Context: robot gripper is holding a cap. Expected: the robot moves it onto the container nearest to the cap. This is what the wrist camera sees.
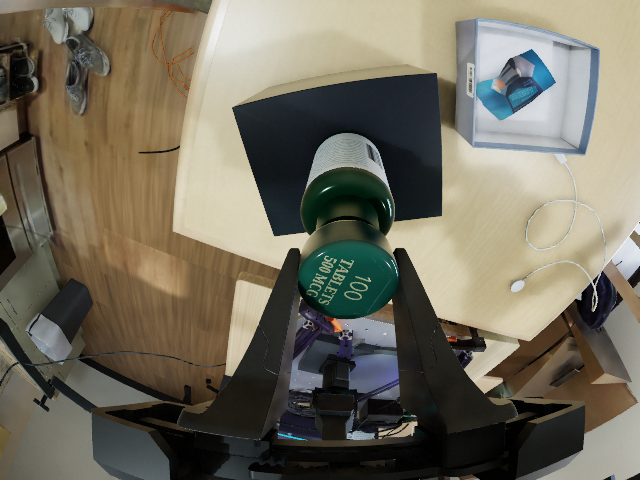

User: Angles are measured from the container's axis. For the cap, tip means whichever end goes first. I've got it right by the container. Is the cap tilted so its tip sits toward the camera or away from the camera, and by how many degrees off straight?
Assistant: Tip away from the camera, 5°

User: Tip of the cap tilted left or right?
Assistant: Left

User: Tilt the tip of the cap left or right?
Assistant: Right
